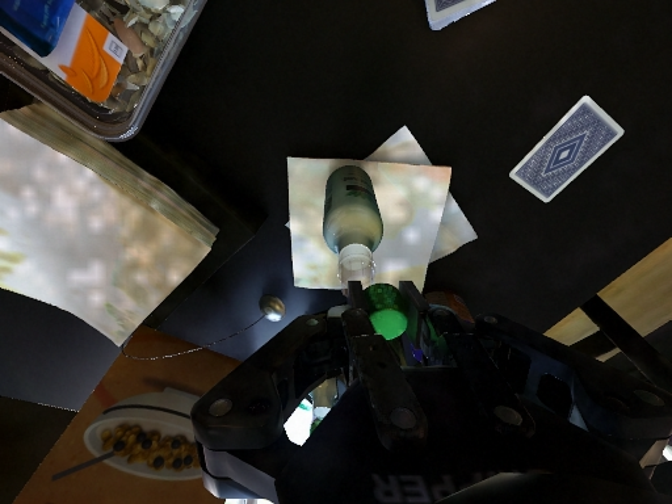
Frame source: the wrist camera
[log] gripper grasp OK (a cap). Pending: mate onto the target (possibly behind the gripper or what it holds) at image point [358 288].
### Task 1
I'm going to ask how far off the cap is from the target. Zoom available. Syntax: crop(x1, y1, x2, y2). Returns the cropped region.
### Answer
crop(310, 240, 450, 380)
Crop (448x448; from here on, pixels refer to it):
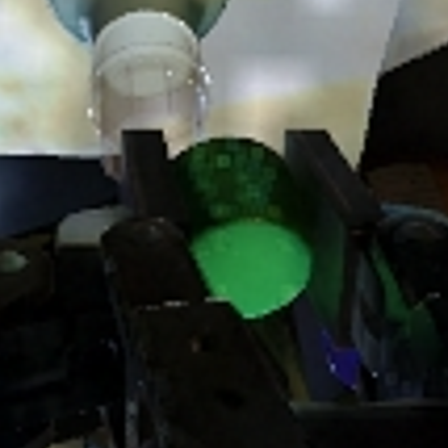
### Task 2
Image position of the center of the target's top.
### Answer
[155, 153]
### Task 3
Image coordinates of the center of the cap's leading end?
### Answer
[221, 190]
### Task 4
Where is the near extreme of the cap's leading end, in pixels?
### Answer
[215, 135]
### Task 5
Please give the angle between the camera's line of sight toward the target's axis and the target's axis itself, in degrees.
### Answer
42
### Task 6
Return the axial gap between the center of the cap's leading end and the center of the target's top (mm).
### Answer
9
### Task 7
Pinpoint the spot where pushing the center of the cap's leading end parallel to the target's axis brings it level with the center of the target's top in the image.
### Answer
[215, 157]
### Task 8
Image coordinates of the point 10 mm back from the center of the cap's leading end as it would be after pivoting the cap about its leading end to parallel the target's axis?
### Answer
[228, 231]
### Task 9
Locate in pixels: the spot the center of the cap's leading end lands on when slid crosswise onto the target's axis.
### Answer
[158, 186]
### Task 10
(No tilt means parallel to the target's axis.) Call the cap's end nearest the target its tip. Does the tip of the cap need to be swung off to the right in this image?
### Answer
Yes.
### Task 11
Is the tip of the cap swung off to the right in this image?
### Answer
No.
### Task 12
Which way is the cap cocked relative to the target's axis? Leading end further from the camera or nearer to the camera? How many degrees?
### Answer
2° further
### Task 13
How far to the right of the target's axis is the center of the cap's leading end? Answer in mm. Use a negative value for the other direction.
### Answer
11
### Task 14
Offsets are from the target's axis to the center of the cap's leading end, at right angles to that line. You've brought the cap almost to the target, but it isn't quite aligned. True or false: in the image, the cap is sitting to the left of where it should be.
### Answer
False
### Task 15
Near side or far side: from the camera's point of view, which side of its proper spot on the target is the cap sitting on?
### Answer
Far side
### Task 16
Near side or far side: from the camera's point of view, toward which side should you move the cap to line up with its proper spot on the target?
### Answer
Near side
